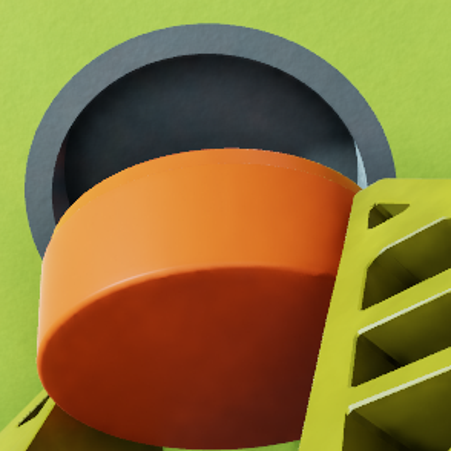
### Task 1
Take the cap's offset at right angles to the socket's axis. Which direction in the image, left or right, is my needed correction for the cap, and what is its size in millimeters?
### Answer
Left, 2 mm

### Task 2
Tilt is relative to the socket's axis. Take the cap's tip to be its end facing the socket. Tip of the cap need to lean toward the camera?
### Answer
No

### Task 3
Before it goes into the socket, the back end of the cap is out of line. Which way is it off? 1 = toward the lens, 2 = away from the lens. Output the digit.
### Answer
2

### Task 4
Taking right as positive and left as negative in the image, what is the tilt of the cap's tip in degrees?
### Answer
-6°

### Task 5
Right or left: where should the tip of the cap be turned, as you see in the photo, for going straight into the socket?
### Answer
right

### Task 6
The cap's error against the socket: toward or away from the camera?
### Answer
Away
